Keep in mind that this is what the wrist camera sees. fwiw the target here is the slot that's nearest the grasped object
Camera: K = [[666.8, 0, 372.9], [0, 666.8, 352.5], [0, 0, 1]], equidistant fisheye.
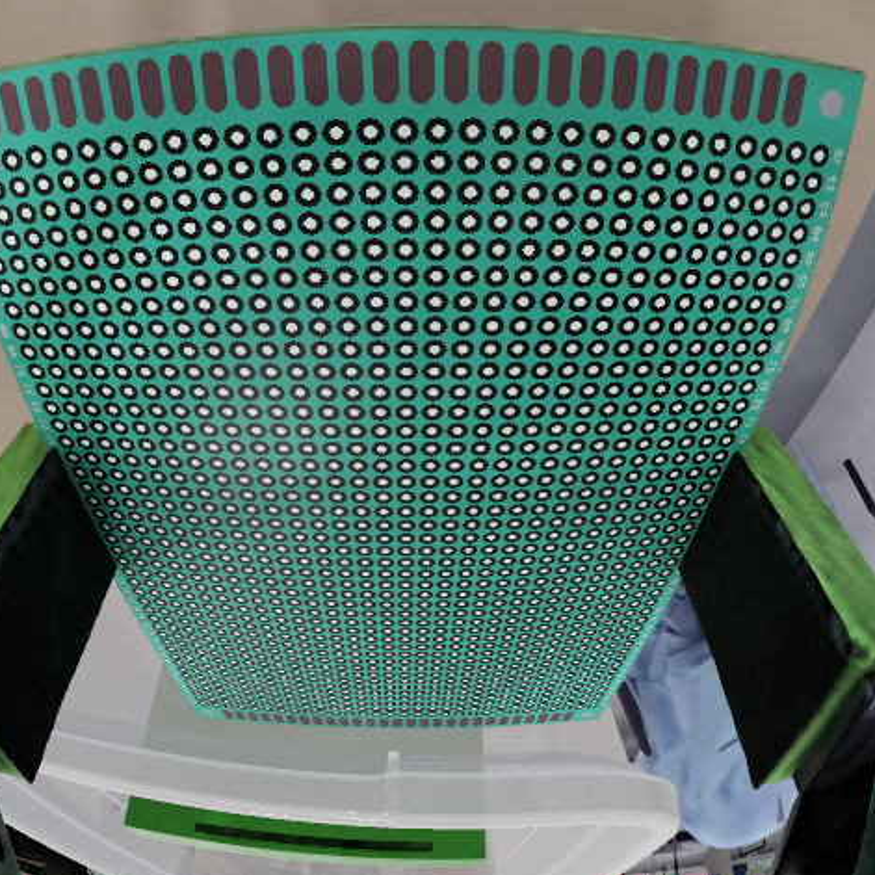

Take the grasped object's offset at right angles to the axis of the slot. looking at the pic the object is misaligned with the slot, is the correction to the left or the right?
to the left
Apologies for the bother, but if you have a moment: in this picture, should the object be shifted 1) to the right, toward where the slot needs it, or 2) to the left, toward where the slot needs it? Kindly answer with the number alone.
2
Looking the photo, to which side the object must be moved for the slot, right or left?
Left
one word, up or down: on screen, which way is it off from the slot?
up
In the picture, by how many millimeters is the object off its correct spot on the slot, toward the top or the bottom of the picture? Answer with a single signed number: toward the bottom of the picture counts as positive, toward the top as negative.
-2.1 mm
